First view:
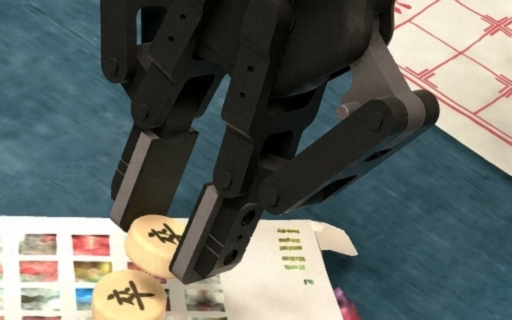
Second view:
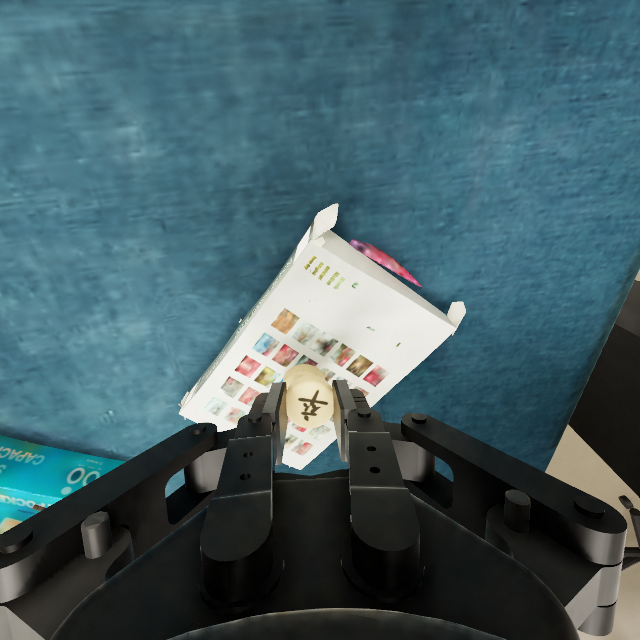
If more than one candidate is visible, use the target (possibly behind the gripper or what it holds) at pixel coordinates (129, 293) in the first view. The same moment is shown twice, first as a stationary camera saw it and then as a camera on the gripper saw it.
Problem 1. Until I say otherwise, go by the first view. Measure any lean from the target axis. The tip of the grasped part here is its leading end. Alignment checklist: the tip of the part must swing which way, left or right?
right
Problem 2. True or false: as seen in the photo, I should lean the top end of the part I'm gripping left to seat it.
True
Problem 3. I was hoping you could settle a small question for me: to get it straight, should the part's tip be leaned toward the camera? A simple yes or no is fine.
No
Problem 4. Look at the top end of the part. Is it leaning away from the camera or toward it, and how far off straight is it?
Away from the camera, 14 degrees
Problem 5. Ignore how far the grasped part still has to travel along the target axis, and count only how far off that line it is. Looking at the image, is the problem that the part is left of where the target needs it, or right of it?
It's right of it.
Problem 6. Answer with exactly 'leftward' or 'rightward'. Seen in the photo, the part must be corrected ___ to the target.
leftward
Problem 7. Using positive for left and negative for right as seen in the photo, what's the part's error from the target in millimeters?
-8.3 mm
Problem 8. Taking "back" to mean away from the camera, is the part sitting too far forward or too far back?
too far back
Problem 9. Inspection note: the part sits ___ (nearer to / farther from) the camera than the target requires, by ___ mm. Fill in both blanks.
Farther from, 3.2 mm
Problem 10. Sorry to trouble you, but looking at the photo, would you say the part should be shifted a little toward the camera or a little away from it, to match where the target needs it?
toward
